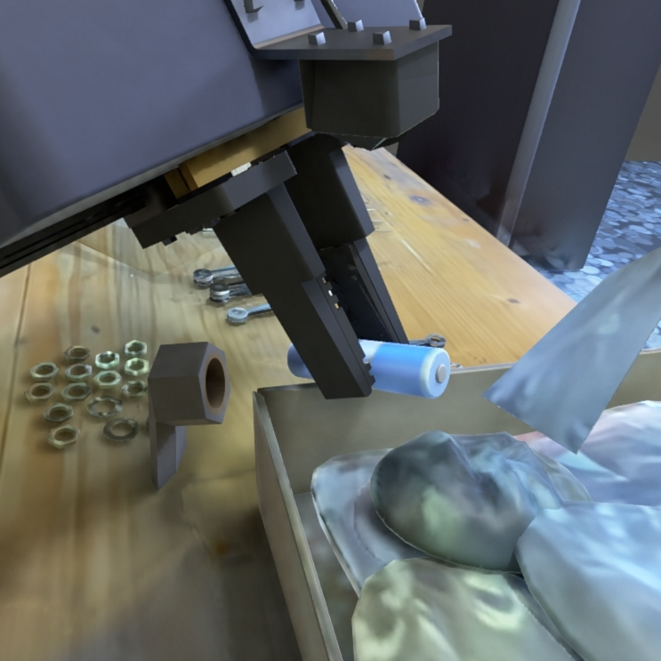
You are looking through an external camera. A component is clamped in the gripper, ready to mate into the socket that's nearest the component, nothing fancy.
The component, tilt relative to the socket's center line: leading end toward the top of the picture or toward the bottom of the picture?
up

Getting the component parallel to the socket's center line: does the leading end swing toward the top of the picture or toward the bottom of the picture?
down

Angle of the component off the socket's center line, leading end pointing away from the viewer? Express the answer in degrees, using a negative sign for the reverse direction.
26

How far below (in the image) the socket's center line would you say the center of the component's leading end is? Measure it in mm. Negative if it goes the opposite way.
-8

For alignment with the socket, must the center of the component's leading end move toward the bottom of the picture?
yes

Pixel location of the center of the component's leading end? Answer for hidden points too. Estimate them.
(300, 355)

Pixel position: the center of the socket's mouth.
(215, 383)

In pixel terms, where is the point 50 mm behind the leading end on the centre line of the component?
(439, 374)

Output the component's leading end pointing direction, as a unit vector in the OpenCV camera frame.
[-0.80, -0.08, 0.60]

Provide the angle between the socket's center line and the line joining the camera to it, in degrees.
68°

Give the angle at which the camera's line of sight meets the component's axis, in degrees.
51°

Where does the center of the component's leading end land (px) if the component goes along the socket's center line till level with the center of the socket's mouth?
(213, 360)

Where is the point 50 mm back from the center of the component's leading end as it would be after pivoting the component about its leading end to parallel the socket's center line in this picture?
(456, 344)
